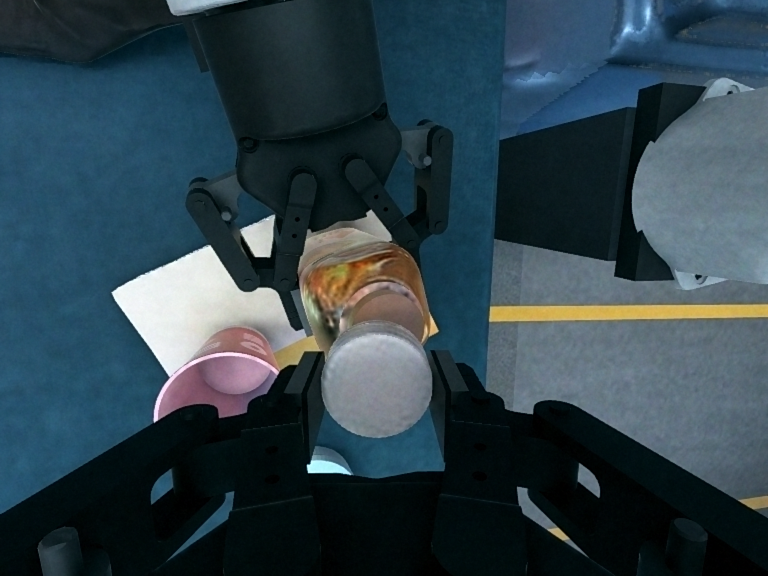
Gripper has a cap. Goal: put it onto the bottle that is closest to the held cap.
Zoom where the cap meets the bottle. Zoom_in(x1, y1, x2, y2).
zoom_in(250, 190, 480, 420)
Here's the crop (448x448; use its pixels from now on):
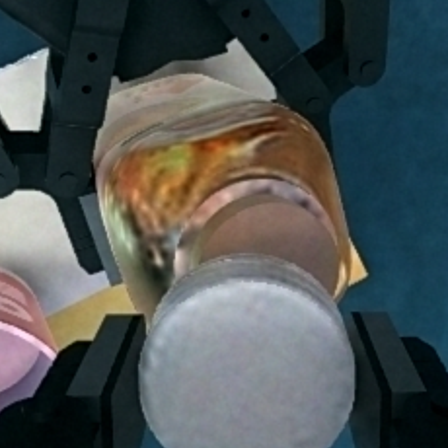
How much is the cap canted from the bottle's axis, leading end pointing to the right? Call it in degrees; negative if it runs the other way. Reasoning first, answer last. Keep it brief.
Leading end at [247, 348]
10 mm back along its center line: [247, 369]
If it were straight, that would be at [259, 369]
The difference has a component of 11.5 px to the left
At about 5.35 px/mm, that's 11.5 / 5.35 = 2.1 mm
Its rear end leans asin(2.1 / 10) = 12° that way, so its leading end points to the right
=> 12
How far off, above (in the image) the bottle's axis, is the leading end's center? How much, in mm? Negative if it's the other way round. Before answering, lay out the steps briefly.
Leading end at [247, 348], bottle at [270, 276]
Gap along the axis ≈ 17.8 mm
Pushed straight on, it lands at [229, 316]
Its miss has a component of 37.0 px toward the bottom of the picture
Scale that way ≈ 4.42 px/mm
Offset = 37.0 / 4.42 = 8.4 mm
=> -8.4
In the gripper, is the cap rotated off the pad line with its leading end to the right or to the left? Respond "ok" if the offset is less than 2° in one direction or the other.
ok
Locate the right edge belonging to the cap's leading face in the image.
[346, 347]
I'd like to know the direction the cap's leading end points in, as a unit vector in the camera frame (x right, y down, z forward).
[-0.02, -0.20, 0.98]
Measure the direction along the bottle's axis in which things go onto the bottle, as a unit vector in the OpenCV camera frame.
[-0.23, -0.20, 0.95]
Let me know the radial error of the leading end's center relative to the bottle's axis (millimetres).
12.3
